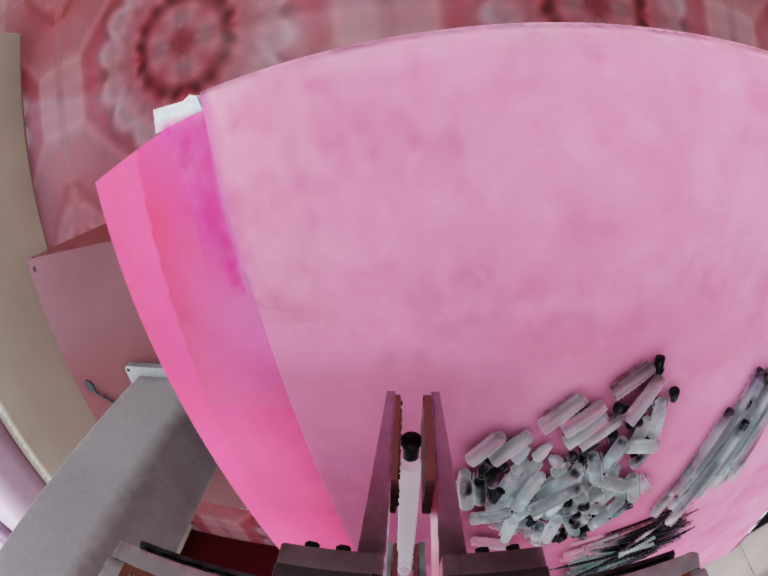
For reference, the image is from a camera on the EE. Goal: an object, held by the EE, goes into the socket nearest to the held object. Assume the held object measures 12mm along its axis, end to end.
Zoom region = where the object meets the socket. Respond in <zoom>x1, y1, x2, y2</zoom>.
<zoom>380, 410, 480, 510</zoom>
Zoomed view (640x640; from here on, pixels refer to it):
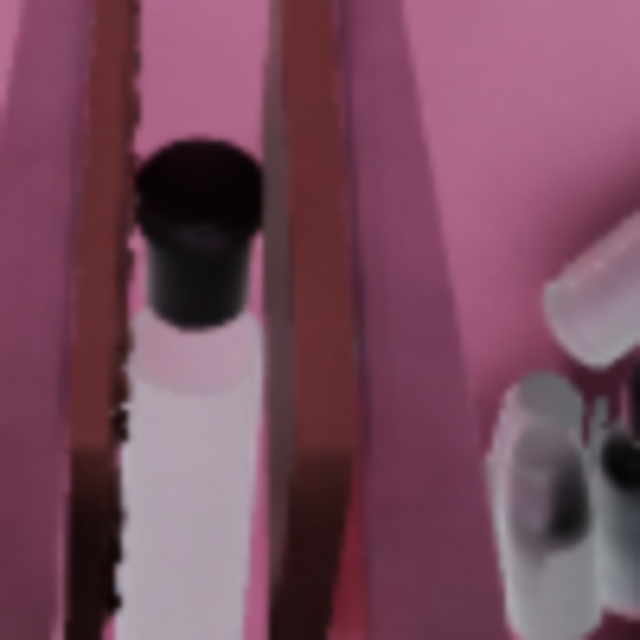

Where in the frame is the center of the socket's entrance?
(194, 344)

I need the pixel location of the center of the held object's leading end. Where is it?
(197, 291)

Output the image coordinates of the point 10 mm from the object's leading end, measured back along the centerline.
(200, 196)

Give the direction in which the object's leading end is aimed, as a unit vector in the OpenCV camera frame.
[0.03, 0.91, 0.42]

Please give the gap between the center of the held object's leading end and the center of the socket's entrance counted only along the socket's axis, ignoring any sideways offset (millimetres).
2.7

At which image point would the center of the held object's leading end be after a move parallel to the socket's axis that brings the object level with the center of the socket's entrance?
(196, 317)

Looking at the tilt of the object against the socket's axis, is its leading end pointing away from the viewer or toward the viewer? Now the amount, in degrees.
3.4° away

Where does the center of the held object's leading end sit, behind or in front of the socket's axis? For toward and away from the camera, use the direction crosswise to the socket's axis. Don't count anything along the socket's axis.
behind

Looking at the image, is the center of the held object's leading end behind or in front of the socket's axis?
behind
